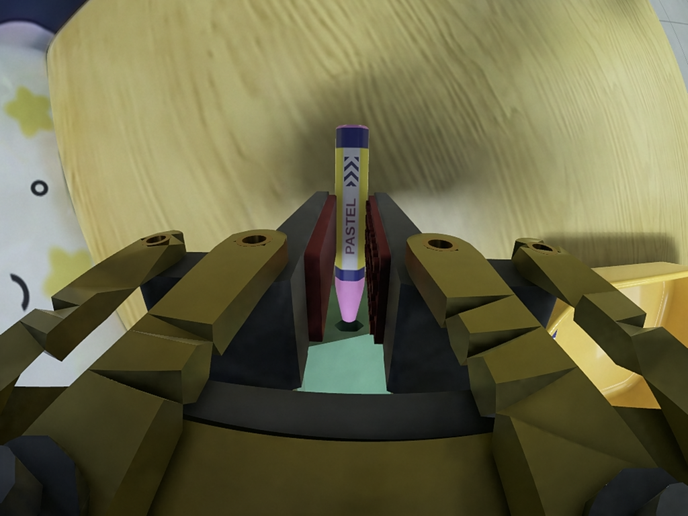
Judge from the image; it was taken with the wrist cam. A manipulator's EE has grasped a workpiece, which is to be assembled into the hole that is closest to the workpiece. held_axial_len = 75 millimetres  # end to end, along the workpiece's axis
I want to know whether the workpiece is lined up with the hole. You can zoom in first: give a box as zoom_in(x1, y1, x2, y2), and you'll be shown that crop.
zoom_in(250, 180, 440, 370)
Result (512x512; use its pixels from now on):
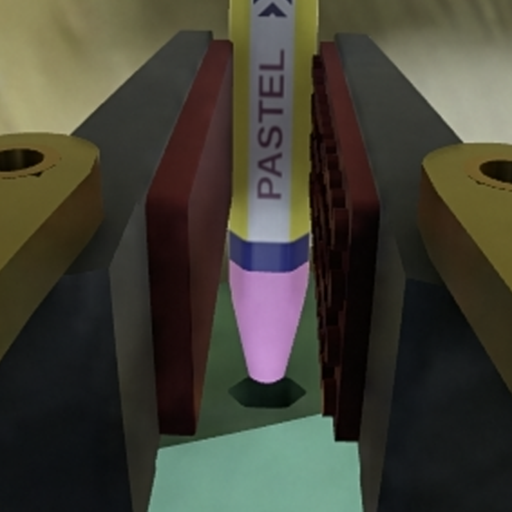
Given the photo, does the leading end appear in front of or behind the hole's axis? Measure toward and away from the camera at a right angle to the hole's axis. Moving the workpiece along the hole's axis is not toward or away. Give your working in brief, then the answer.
Leading end at [266, 376], hole at [267, 391]
Gap along the axis ≈ 4.1 mm
Pushed straight in, it lands at [266, 400]
Its miss has a component of 8.8 px toward the viewer
Scale that way ≈ 2.9 px/mm
Offset = 8.8 / 2.9 = 3.0 mm
Answer: in front
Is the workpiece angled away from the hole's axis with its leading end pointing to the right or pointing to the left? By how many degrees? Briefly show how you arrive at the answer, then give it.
Leading end at [266, 376]
50 mm back along its center line: [273, 43]
If it were straight, that would be at [267, 41]
The difference has a component of 5.3 px to the right
At about 7.42 px/mm, that's 5.3 / 7.42 = 0.7 mm
Its tail end leans asin(0.7 / 50) = 1° that way, so its leading end points to the left
Answer: 1 deg left
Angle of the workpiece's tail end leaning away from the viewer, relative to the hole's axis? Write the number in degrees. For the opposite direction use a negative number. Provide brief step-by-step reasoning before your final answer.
If it were straight, the workpiece would be seen about 64° from end-on
It's seen about 60° from end-on
Its tail end leans 64 - 60 = 4° toward the viewer, so its leading end points away from the viewer
Answer: -4
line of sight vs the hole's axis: 63 deg
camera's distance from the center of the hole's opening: 12.8 cm
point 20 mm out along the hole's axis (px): [267, 271]
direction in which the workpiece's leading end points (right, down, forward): [-0.01, 0.95, 0.31]
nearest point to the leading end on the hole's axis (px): [267, 368]
